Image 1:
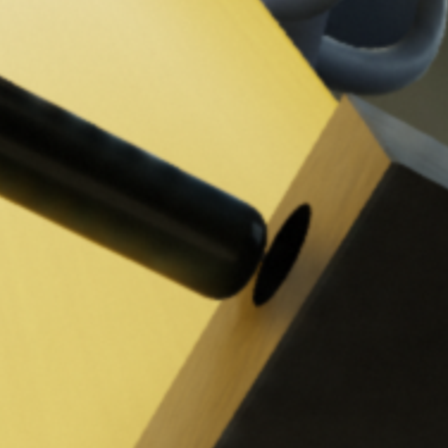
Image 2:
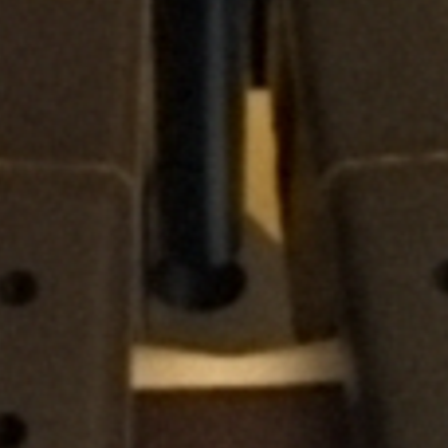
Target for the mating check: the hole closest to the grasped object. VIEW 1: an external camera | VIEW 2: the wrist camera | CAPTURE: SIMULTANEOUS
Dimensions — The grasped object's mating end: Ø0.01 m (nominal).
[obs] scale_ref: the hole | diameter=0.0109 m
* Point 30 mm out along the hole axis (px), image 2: (196, 57)
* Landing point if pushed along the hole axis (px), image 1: (265, 270)
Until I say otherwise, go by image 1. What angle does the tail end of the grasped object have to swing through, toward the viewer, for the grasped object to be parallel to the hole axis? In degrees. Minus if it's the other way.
-0.4
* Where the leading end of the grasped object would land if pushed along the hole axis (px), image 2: (201, 262)
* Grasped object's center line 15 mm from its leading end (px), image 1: (115, 194)
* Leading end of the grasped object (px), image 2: (201, 252)
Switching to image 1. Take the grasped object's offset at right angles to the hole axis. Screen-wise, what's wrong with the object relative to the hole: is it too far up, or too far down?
It's too far down on the screen.
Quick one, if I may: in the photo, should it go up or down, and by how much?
Up, 2.0 mm
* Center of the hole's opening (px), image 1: (281, 254)
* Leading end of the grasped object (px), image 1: (253, 263)
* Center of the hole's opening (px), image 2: (197, 280)
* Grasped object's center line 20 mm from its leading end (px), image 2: (199, 109)
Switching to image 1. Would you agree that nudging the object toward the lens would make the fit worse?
No
